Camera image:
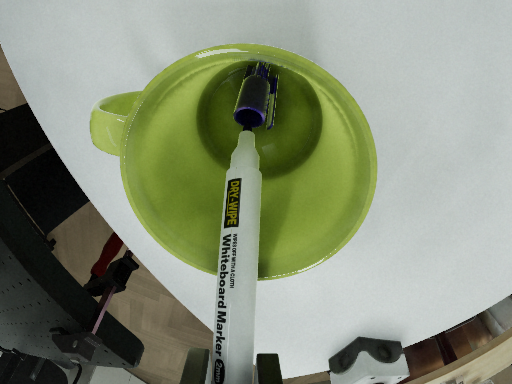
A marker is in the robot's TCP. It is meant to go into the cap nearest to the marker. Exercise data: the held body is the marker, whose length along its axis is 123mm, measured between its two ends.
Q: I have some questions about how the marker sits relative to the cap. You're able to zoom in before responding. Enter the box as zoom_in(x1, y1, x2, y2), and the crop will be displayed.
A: zoom_in(200, 90, 300, 190)
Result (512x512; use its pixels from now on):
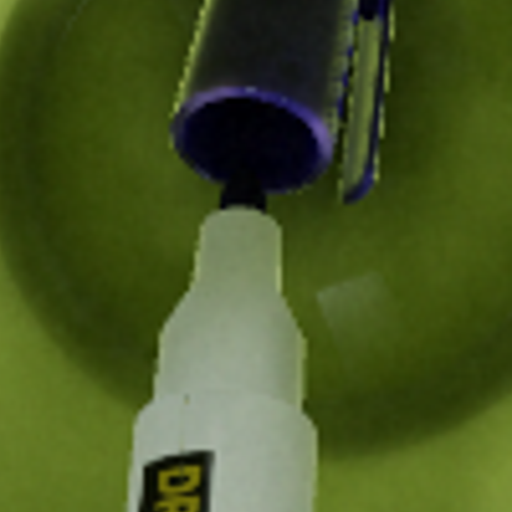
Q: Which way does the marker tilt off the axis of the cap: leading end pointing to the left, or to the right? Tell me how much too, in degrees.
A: 6 degrees left
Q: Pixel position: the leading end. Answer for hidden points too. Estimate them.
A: [245, 168]
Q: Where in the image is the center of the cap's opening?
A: [250, 145]
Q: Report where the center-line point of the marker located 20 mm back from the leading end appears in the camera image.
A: [232, 347]
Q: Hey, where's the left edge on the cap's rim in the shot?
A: [181, 130]
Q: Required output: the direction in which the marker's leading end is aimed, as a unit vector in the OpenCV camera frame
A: [0.04, -0.91, 0.42]
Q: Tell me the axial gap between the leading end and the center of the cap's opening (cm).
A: 0.2
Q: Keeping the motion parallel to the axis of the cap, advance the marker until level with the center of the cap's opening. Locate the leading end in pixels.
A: [248, 156]
